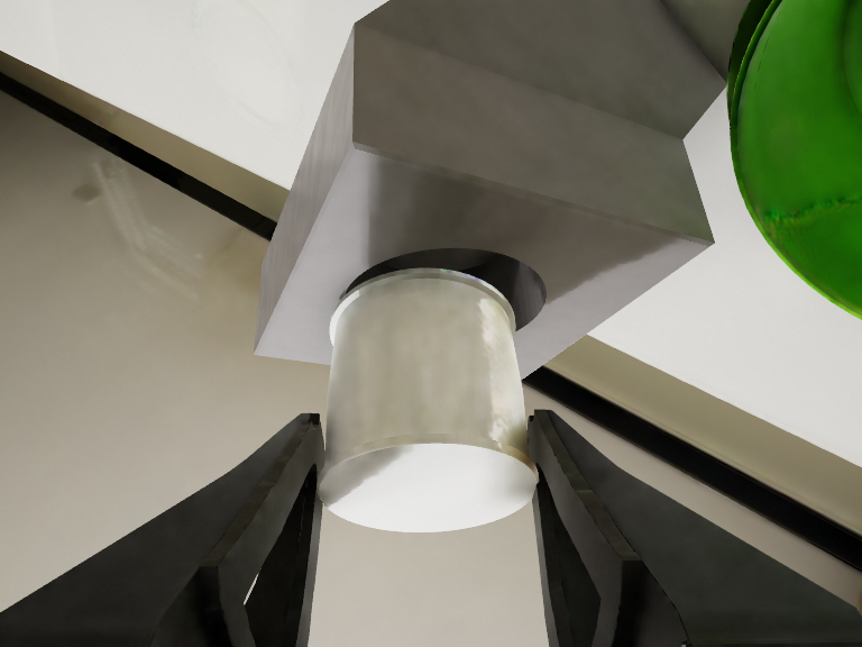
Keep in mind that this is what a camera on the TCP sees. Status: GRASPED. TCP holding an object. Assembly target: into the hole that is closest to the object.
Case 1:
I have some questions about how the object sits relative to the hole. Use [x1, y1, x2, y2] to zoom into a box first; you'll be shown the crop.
[260, 180, 650, 570]
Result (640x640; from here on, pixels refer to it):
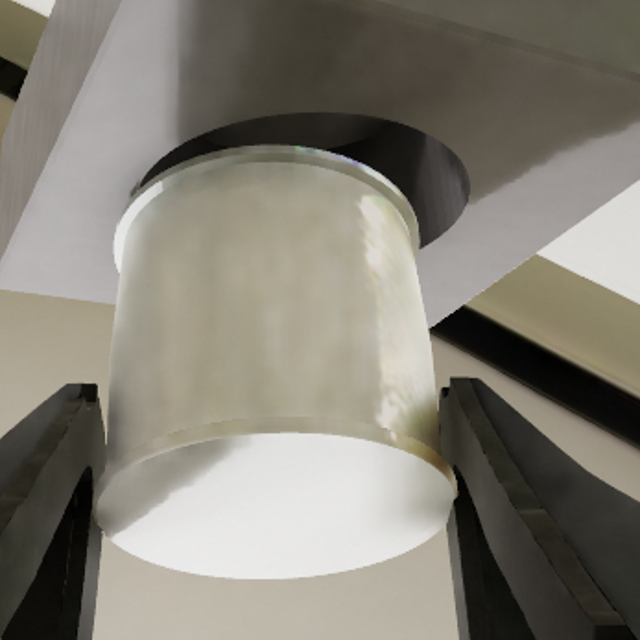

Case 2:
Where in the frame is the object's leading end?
x=267, y=246

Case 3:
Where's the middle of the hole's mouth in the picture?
x=302, y=207

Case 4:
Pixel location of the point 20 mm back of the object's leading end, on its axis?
x=270, y=352

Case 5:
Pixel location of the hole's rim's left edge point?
x=136, y=217

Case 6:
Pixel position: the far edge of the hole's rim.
x=304, y=279

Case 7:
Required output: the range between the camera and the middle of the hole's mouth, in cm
16.5 cm

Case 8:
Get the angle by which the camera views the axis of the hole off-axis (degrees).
60.6

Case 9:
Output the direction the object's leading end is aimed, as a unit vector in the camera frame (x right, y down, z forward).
[-0.03, -0.79, 0.62]

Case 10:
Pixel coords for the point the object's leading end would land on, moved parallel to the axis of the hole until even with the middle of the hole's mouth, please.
x=265, y=222

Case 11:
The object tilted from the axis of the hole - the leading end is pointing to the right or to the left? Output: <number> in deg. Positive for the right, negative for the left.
0.4

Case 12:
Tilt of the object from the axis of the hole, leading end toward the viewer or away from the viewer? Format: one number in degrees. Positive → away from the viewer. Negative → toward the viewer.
10.0

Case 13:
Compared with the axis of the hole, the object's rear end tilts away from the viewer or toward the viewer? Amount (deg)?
10.0° toward

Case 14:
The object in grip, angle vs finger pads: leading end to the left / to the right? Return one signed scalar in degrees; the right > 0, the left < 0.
-1.3

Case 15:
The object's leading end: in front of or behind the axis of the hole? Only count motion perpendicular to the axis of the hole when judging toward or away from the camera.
Behind

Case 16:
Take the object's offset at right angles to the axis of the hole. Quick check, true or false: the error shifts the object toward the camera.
False
